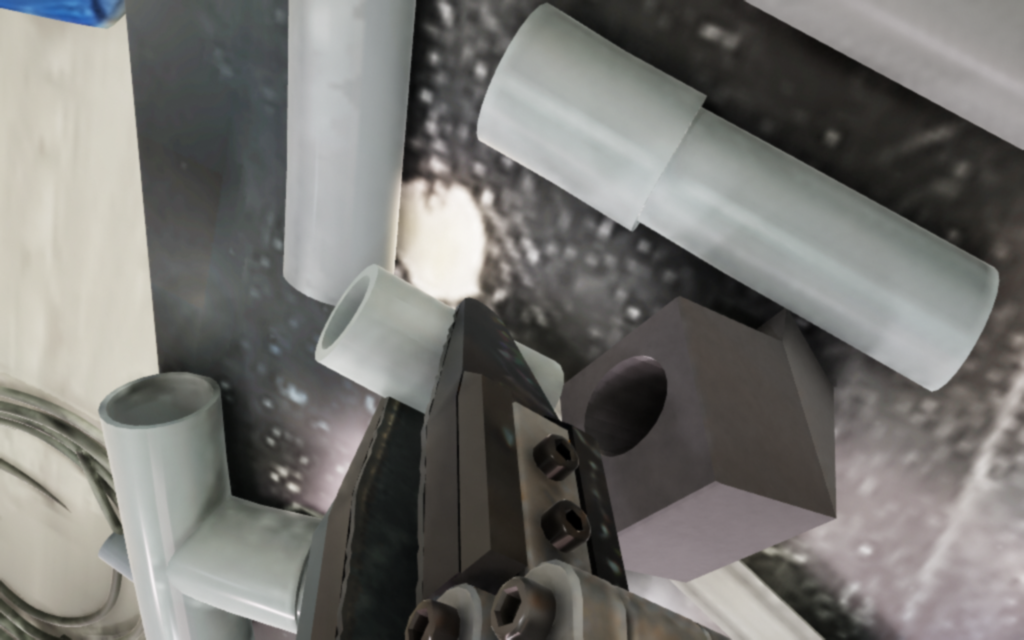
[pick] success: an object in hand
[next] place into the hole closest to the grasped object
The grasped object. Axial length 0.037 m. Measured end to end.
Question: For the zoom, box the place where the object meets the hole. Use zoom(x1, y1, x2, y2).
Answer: zoom(320, 80, 880, 640)
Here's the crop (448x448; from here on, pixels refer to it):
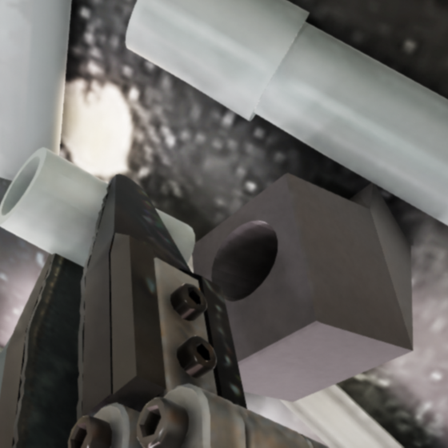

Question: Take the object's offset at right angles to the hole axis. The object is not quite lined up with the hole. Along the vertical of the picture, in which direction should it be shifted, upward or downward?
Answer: Upward

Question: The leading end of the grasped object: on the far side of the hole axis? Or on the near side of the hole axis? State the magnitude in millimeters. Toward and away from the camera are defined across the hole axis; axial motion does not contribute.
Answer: far side, 2.5 mm

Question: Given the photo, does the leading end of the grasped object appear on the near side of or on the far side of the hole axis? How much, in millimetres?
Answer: far side, 2.5 mm

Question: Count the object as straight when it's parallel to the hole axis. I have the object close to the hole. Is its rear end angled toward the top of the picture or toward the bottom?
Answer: Top

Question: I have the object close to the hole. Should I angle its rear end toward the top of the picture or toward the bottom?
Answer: Bottom
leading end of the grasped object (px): [163, 259]
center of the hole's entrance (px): [242, 260]
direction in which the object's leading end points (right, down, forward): [0.78, 0.45, 0.44]
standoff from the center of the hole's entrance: 19.3 mm
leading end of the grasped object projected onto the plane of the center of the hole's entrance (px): [229, 280]
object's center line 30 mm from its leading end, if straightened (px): [41, 220]
